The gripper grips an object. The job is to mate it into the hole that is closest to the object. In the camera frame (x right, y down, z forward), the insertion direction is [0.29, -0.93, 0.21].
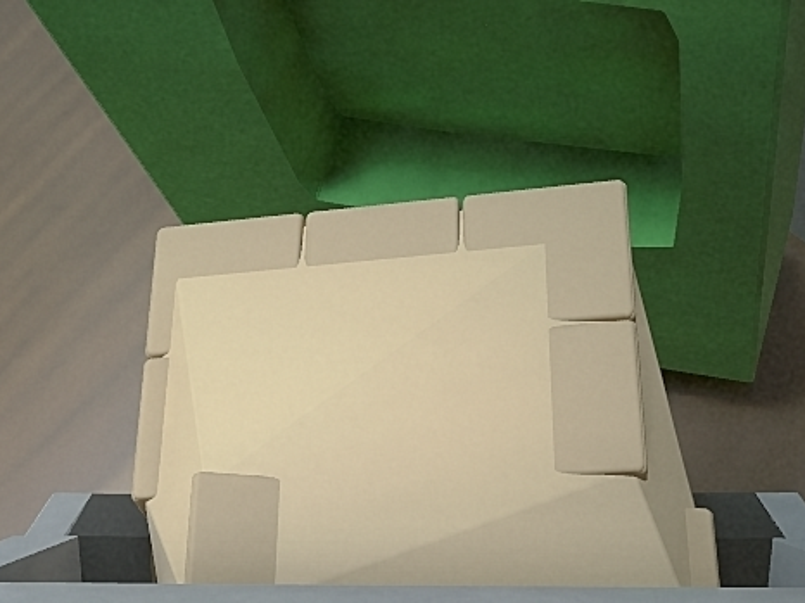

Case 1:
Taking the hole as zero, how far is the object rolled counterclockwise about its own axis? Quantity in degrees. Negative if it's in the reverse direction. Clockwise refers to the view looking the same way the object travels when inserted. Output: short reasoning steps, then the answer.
Across its leading end, its midline runs from (214,343) to (625,309)
Matched to the hole, that would run from (216,346) to (625,305)
So it's rolled about 2° clockwise
Answer: -2
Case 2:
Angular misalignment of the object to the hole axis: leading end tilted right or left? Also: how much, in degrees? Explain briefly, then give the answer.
Leading end at (412,326)
30 mm back along its center line: (411,533)
If it were straight, that would be at (350,538)
The difference has a component of 56.4 px right
At about 7.98 px/mm, that's 56.4 / 7.98 = 7.1 mm
Its rear end leans asin(7.1 / 30) = 14° that way, so its leading end points left
Answer: left, 14°
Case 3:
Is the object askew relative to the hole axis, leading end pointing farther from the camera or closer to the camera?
farther
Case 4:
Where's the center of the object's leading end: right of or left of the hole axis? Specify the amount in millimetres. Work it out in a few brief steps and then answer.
Leading end at (412,326), hole at (457,123)
Gap along the axis ≈ 29.5 mm
Pushed straight in, it lands at (469,131)
Its miss has a component of 14.5 px right
Scale that way ≈ 7.34 px/mm
Offset = 14.5 / 7.34 = 2.0 mm
Answer: right, 2.0 mm
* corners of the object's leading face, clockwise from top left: (155,225), (626,176), (625,410), (259,434)
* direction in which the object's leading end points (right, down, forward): [0.06, -0.91, 0.42]
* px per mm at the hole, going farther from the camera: 3.7
